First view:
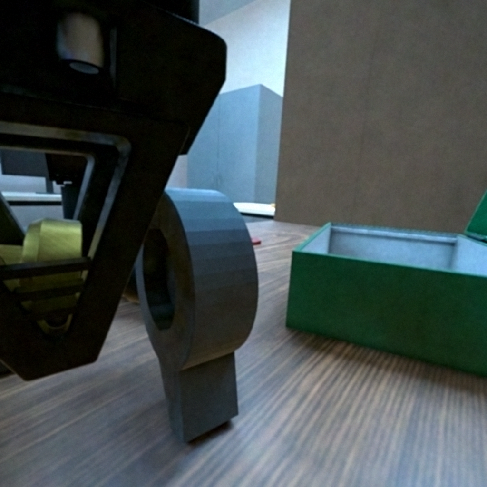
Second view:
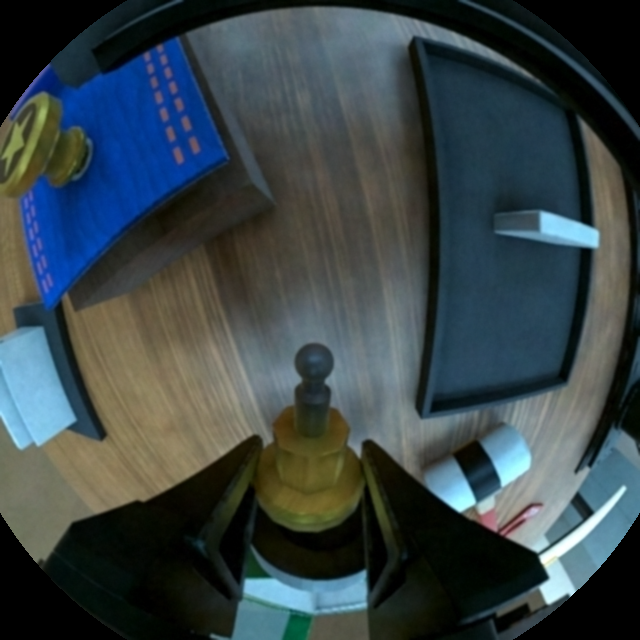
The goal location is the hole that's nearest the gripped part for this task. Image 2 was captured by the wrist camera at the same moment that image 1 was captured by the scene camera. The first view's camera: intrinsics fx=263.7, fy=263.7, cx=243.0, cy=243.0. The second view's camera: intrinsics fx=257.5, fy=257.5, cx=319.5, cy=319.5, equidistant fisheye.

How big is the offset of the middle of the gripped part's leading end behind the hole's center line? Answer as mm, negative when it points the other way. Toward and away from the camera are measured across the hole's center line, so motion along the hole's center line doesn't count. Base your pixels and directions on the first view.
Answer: -7
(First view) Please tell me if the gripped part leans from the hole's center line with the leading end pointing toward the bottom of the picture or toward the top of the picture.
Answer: down
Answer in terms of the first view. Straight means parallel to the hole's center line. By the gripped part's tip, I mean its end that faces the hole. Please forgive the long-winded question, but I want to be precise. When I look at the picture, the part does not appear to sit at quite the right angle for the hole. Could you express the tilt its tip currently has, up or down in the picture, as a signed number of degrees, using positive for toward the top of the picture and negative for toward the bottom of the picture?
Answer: -8°
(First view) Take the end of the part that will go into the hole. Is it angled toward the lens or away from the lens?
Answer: Away from the lens
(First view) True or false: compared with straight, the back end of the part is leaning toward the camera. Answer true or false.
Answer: true
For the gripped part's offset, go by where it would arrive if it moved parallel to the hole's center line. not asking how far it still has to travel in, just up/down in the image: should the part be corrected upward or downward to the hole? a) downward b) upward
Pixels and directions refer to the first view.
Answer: a
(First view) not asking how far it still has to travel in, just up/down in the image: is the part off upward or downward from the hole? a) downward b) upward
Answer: b
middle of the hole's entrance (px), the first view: (156, 278)
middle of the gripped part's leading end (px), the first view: (73, 283)
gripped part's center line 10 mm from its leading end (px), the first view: (32, 284)
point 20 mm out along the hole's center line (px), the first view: (97, 286)
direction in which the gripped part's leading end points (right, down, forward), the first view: [0.81, 0.08, 0.58]
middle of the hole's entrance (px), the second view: (321, 511)
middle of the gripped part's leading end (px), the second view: (308, 484)
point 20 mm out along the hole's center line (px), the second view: (323, 487)
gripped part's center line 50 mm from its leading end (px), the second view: (313, 381)
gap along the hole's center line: 27 mm
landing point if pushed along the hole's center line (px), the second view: (307, 518)
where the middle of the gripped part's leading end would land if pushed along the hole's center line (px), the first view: (161, 272)
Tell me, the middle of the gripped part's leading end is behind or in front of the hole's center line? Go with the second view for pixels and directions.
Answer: in front
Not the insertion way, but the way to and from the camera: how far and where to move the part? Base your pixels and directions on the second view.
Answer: 4 mm farther from the camera
